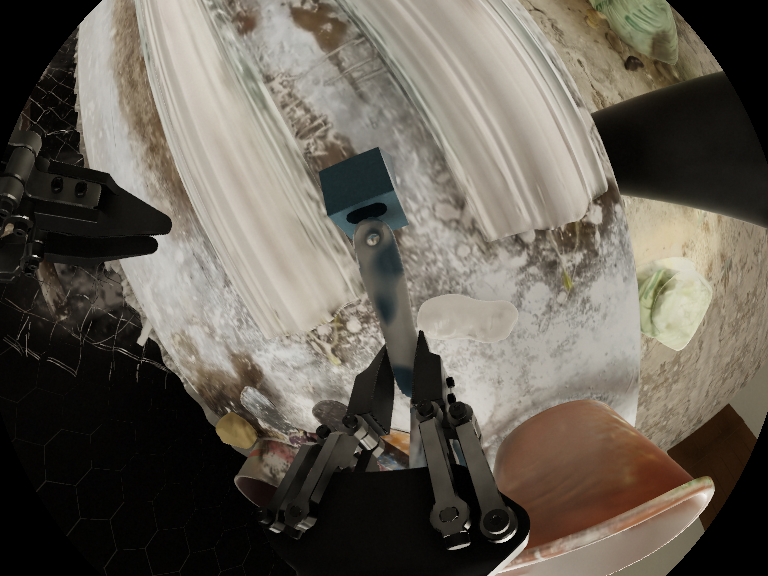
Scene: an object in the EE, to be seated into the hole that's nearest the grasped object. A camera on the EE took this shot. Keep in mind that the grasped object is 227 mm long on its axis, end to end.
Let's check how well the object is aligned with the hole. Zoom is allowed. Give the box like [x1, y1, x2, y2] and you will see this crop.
[250, 140, 490, 380]
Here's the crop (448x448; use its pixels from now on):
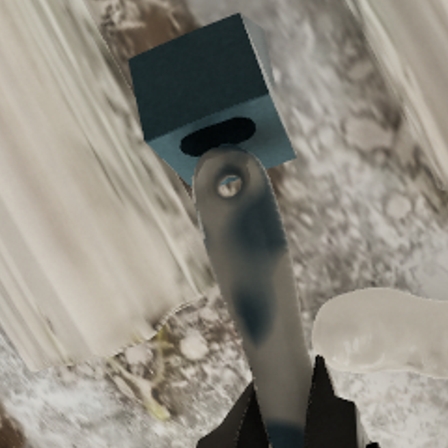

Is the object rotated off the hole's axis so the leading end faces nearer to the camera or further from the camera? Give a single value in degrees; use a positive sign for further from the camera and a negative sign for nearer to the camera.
-4
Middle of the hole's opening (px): [217, 137]
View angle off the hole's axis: 59°
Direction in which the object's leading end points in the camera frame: [-0.28, -0.94, 0.18]
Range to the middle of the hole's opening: 17.2 cm
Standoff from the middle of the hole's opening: 3.0 mm
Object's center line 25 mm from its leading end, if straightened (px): [238, 215]
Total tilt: 4°
